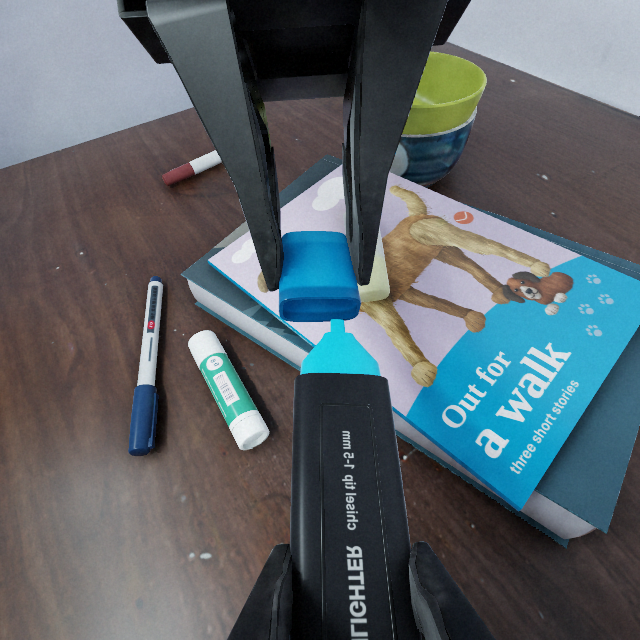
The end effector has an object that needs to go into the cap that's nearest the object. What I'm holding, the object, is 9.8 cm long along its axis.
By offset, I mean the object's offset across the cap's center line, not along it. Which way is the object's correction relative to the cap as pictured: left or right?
Left
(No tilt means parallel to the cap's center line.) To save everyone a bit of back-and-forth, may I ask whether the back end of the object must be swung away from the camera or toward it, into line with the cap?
Away
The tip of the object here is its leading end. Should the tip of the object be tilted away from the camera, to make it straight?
No
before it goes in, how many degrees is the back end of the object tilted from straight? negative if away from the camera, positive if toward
+5.1°
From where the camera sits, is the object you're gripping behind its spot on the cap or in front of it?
Behind
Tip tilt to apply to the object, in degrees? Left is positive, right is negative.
+3.1°
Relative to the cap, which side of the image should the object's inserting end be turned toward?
Left
